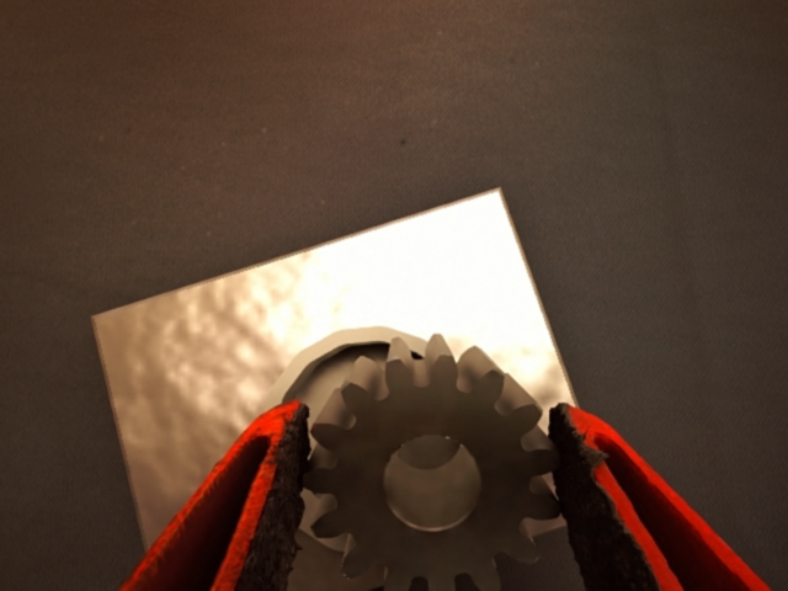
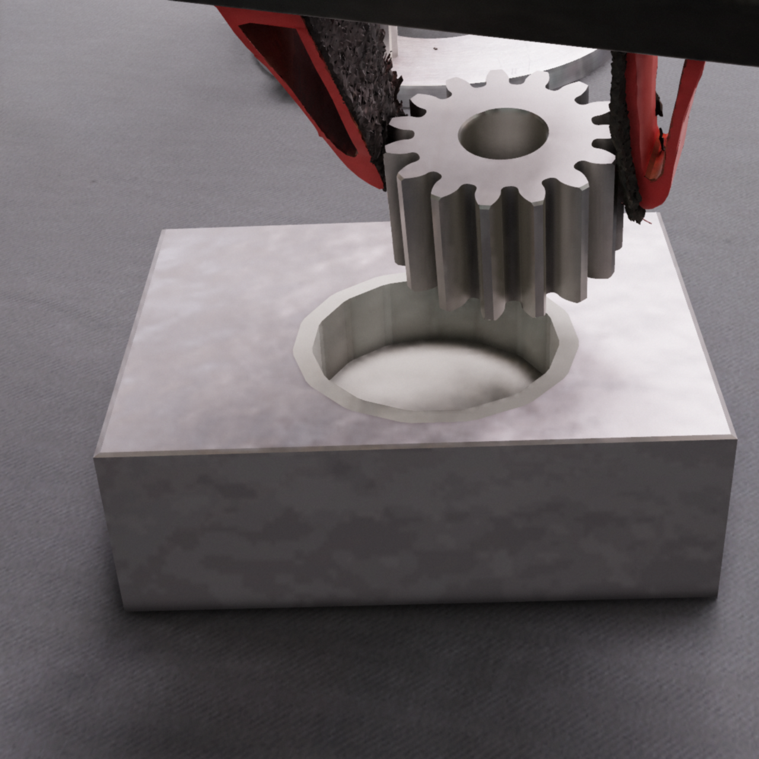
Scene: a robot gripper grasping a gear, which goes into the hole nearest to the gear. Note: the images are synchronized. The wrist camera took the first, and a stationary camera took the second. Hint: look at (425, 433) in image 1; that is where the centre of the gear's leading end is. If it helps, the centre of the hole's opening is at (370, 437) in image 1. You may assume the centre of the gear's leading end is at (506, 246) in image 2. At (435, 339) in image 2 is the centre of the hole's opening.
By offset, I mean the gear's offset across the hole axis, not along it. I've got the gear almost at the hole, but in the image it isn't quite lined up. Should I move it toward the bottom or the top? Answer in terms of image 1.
bottom
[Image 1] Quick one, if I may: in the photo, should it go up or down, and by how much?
Down, 3.8 mm
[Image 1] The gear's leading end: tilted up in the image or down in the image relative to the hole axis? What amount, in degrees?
up, 10°
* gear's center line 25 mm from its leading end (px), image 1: (431, 482)
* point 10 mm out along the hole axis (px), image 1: (366, 443)
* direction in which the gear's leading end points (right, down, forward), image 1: [0.02, -0.05, 1.00]
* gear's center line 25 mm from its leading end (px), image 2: (503, 134)
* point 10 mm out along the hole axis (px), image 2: (434, 295)
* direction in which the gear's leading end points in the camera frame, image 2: [0.09, 0.72, 0.69]
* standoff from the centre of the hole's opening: 20.5 mm
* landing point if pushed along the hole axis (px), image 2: (506, 338)
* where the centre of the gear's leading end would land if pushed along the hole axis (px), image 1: (423, 422)
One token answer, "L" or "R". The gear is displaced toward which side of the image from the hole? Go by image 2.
R
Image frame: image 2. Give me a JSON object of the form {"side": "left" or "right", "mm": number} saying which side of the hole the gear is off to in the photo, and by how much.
{"side": "right", "mm": 13.9}
